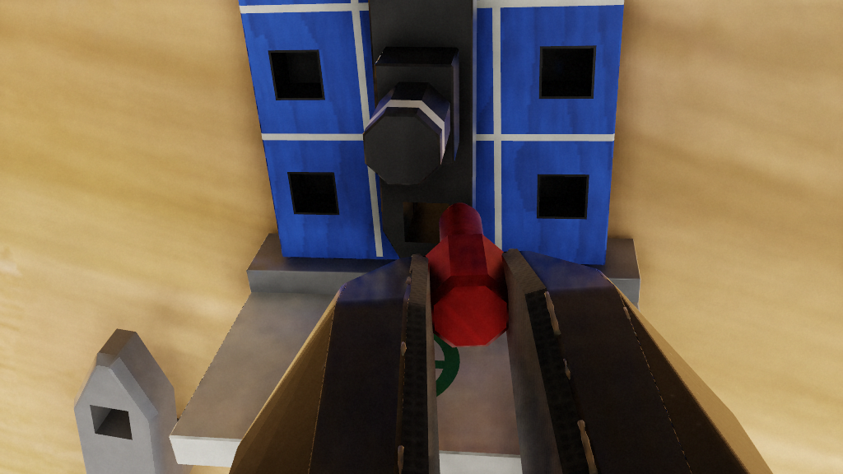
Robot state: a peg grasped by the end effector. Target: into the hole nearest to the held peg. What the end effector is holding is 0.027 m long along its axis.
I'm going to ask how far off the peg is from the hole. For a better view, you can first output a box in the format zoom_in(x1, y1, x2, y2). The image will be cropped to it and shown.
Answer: zoom_in(320, 70, 600, 350)
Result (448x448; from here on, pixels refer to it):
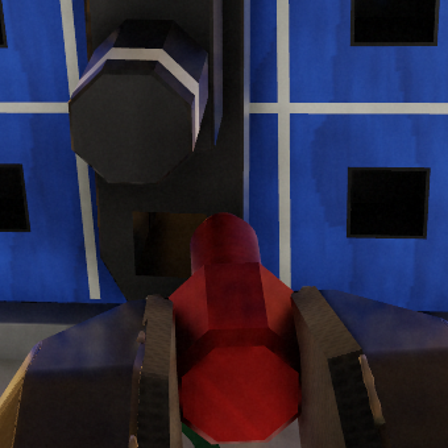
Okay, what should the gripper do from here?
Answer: Tilt the peg's back end 8.2° left and 2.6° farther from the camera, pivoting on its leading end. Shift the peg 4.7 mm left and 6.3 mm farther from the camera. Then push it straight in.
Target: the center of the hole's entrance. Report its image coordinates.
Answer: (170, 245)
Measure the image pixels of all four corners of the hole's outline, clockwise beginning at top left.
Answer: (131, 210), (207, 213), (207, 278), (135, 275)
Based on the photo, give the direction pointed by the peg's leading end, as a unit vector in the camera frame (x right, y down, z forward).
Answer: [-0.01, -0.50, 0.87]
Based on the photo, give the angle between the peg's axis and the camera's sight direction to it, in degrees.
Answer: 28.5°
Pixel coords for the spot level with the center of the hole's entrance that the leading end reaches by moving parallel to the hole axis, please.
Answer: (227, 203)
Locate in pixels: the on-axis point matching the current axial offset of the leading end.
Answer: (162, 273)
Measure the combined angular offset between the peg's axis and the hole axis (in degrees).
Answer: 8.5°
